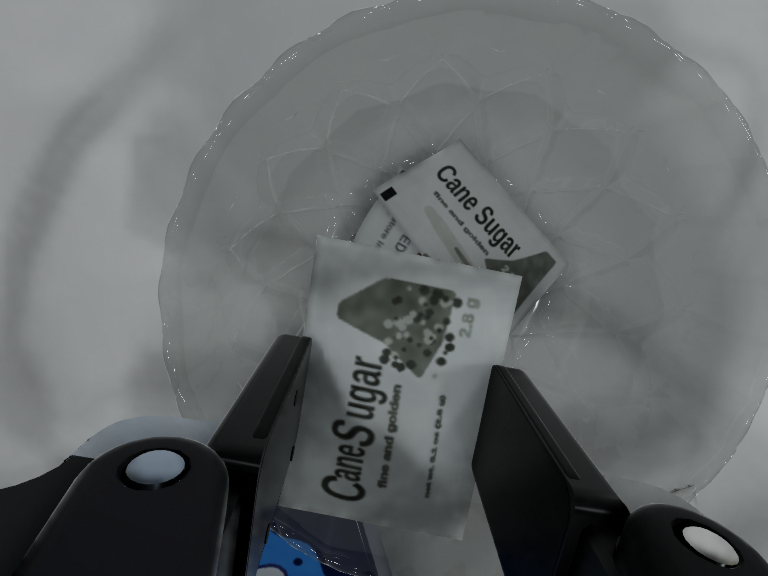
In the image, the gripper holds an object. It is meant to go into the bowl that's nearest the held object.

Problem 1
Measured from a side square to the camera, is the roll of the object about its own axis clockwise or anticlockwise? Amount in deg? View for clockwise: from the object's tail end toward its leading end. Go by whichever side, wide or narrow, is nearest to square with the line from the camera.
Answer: clockwise, 13 deg

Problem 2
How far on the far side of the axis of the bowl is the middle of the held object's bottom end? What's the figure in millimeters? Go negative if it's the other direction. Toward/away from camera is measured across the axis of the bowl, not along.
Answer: +5.9

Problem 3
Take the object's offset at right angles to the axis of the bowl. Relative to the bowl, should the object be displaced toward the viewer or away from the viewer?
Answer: Toward the viewer

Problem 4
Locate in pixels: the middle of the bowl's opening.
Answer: (473, 334)

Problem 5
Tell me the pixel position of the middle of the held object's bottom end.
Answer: (395, 398)

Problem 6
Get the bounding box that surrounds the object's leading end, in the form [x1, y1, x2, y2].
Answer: [278, 234, 527, 538]

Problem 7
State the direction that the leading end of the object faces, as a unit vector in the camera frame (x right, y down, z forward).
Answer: [0.00, -0.21, 0.98]

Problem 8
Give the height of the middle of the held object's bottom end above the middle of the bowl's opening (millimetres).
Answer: 5.1 mm

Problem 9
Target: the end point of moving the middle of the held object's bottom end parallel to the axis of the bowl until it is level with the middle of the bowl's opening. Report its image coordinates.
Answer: (394, 386)
